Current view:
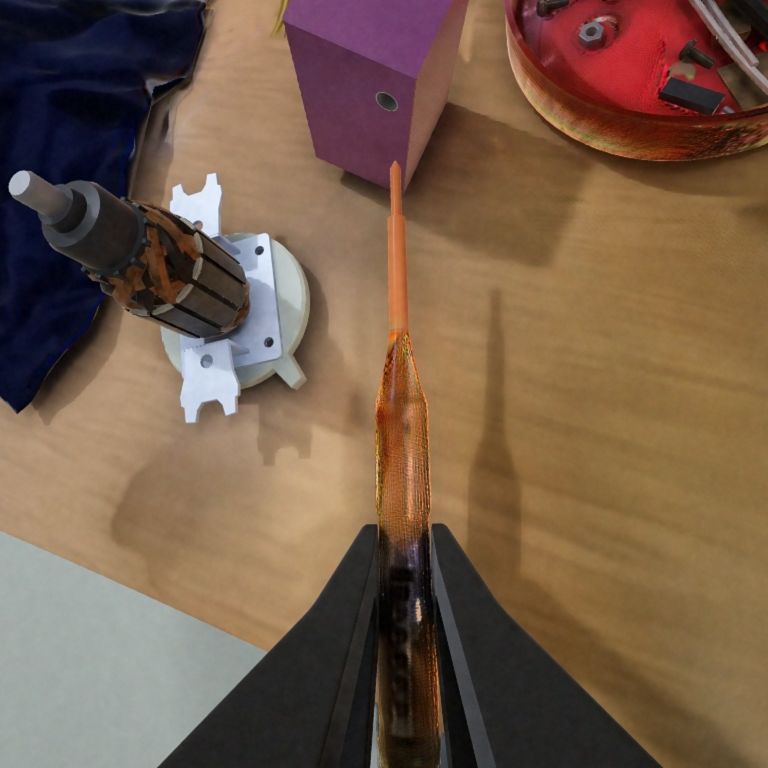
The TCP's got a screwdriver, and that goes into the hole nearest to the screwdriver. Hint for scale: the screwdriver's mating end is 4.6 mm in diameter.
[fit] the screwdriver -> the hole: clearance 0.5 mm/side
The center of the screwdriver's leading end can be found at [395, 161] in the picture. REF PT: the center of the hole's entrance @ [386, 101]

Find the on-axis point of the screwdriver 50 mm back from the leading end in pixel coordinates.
[399, 359]
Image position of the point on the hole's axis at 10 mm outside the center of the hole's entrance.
[370, 136]
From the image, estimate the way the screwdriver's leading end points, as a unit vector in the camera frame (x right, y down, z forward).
[-0.02, -0.99, 0.10]
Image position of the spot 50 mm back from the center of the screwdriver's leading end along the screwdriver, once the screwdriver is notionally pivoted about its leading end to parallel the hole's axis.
[311, 341]
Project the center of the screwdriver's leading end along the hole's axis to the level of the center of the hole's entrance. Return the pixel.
[415, 117]
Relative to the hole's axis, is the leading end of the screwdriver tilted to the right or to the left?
left
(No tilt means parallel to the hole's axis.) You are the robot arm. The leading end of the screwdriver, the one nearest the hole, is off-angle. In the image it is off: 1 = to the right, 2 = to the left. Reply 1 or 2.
2
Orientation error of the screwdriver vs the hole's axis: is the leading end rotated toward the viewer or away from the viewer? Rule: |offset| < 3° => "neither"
away
